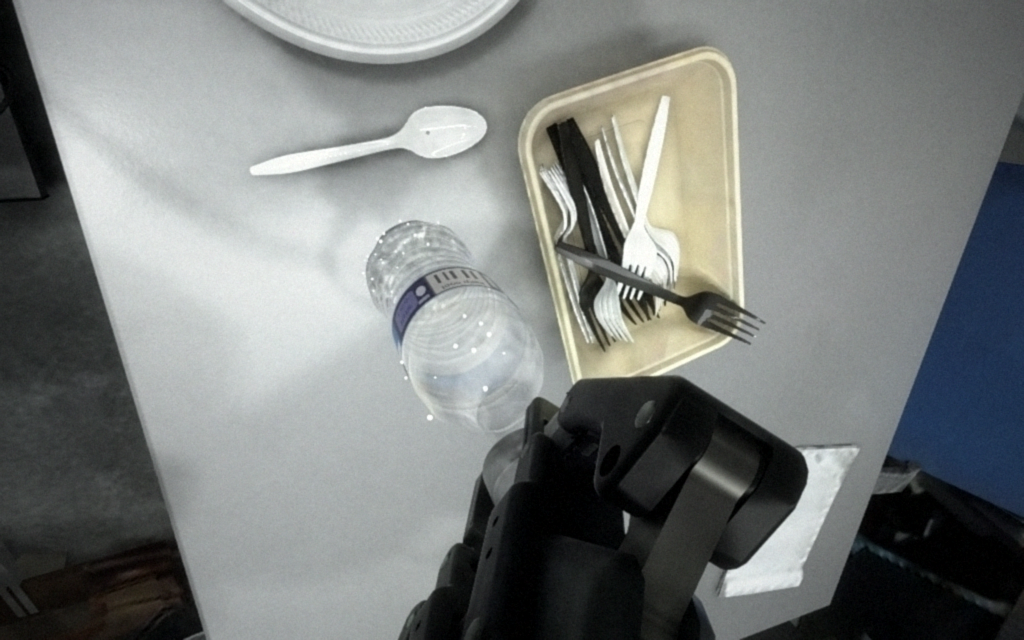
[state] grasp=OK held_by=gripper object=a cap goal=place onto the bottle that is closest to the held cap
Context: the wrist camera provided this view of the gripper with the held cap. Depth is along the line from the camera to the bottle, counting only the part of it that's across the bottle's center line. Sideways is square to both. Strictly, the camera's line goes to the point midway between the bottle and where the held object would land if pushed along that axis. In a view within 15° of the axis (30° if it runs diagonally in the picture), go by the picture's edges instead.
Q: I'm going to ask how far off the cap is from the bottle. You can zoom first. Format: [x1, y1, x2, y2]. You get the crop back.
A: [440, 360, 600, 520]
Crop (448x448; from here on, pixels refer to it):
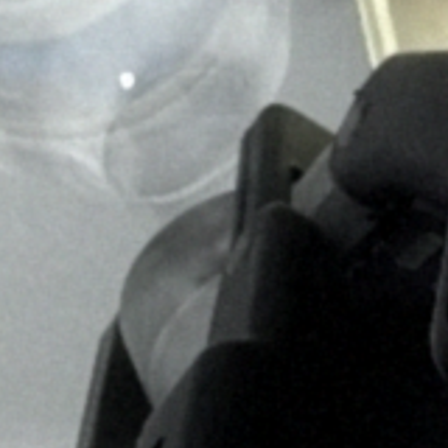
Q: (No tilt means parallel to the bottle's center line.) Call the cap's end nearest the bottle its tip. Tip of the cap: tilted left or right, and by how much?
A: Right by 2°
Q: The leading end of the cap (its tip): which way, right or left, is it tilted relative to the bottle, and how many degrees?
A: Right, 2°
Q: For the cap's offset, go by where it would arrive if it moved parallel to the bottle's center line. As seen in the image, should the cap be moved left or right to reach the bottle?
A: Right
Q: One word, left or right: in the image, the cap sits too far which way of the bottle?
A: left
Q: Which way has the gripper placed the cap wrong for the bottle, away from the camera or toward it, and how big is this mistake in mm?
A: Toward the camera, 3.8 mm.
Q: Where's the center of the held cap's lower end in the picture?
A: (232, 280)
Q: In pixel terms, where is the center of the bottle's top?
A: (208, 177)
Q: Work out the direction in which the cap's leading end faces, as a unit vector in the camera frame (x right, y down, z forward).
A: [-0.33, -0.46, 0.82]
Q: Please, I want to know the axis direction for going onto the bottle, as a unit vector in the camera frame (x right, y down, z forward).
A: [-0.34, -0.40, 0.85]
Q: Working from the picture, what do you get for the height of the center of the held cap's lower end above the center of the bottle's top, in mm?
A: 23.0 mm
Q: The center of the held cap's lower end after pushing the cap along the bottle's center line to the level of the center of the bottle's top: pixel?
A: (170, 175)
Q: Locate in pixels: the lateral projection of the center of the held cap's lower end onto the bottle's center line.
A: (273, 280)
